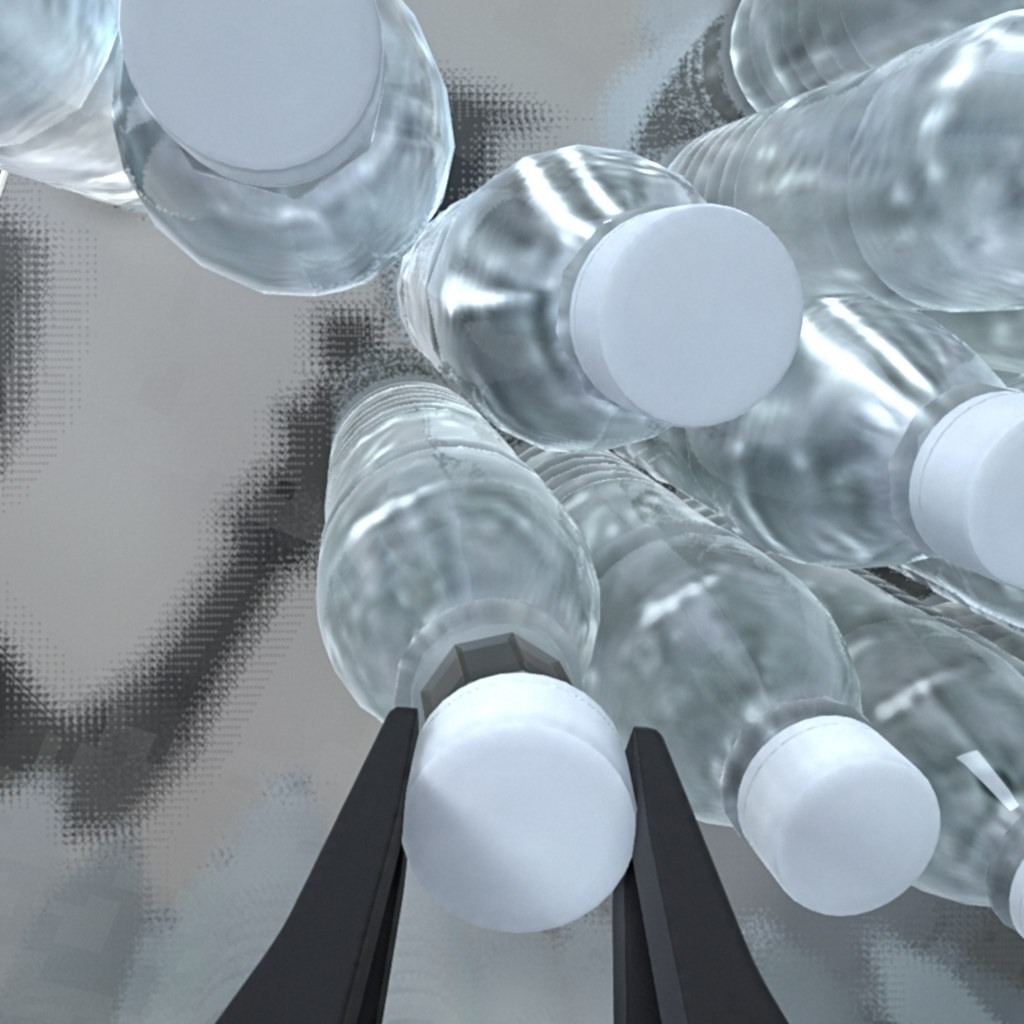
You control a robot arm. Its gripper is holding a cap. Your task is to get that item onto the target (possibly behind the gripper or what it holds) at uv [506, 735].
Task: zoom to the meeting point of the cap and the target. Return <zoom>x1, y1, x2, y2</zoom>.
<zoom>280, 590, 640, 950</zoom>
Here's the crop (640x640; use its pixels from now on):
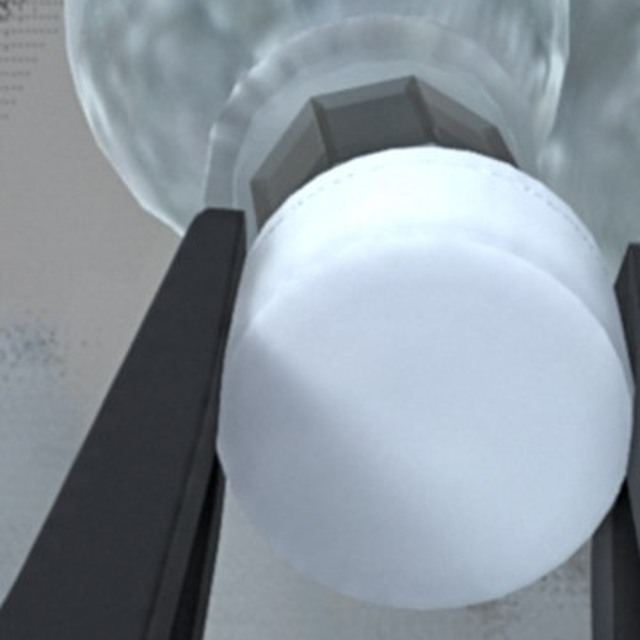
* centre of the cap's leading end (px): (424, 323)
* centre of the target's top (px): (402, 259)
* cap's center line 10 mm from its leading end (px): (424, 396)
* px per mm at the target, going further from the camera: 11.2
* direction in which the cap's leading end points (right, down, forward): [0.01, -0.21, 0.98]
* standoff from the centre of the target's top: 8.8 mm
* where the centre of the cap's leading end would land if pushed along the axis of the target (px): (405, 265)
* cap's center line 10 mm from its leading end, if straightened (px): (451, 400)
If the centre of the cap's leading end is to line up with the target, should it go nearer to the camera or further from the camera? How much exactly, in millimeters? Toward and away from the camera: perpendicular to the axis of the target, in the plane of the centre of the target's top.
0.6 mm nearer
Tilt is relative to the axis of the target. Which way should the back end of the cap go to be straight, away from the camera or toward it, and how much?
Away from the camera, 5.1 degrees.
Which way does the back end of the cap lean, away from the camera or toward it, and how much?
Toward the camera, 5.1 degrees.
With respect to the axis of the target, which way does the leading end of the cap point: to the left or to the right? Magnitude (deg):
9.3° right
